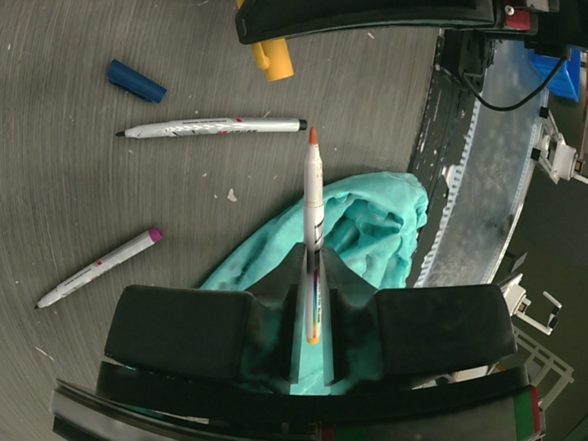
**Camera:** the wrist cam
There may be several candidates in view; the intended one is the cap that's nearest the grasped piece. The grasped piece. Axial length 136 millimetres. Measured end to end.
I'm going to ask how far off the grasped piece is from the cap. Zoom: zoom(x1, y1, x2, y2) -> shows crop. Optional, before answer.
zoom(240, 50, 390, 200)
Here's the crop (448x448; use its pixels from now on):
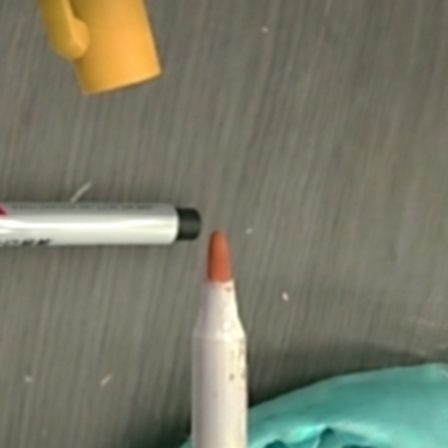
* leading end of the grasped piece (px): (217, 230)
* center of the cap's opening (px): (121, 83)
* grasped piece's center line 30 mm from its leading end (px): (219, 421)
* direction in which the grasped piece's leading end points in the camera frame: [-0.03, -0.89, -0.45]
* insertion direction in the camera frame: [-0.25, -0.80, -0.55]
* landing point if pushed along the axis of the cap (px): (176, 67)
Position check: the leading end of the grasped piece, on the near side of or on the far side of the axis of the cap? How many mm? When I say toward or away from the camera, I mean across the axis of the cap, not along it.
Can't tell exactly from this view: probably between 1 mm to the far side and 14 mm to the far side. I'd look again from closer, or from another side.
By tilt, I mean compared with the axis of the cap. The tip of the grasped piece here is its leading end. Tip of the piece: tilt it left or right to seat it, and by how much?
Left by 12°
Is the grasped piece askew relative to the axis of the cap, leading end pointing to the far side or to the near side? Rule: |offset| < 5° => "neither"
far side
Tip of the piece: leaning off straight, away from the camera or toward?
Away
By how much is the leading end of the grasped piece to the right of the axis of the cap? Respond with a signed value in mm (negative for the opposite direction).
8
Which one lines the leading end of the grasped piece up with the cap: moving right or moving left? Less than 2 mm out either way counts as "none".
left
